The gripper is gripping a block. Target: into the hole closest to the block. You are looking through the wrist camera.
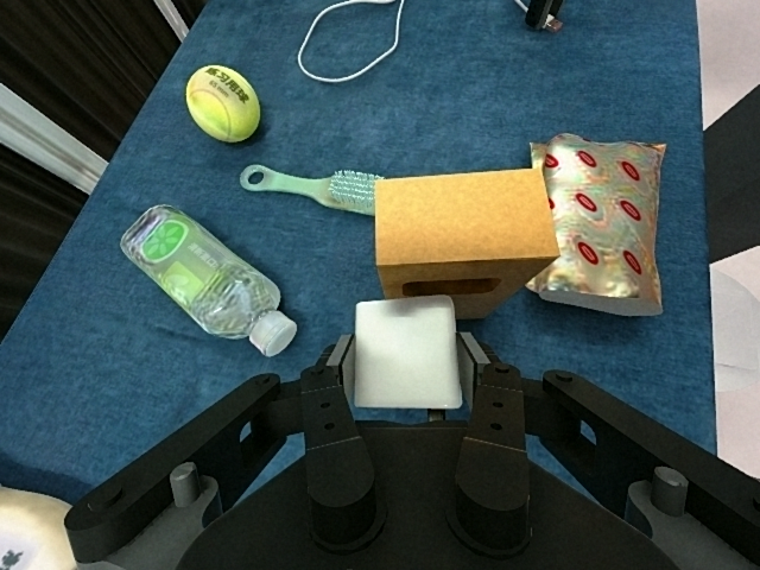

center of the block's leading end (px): x=404, y=304
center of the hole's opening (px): x=449, y=288
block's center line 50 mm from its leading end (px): x=408, y=404
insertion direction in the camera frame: [-0.02, -0.95, 0.31]
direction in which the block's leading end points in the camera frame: [-0.01, -0.95, 0.30]
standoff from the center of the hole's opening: 8.0 mm
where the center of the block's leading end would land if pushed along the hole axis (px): x=404, y=289
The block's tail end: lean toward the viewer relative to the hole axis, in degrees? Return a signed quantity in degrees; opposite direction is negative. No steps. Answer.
0
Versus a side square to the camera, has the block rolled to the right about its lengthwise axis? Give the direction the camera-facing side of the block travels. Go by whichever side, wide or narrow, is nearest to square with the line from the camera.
no
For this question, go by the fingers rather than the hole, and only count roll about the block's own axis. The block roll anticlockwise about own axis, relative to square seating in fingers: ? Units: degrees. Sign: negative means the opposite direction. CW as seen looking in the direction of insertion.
+14
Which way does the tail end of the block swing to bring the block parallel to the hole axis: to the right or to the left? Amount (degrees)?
right, 1°
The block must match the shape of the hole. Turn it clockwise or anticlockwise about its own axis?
clockwise
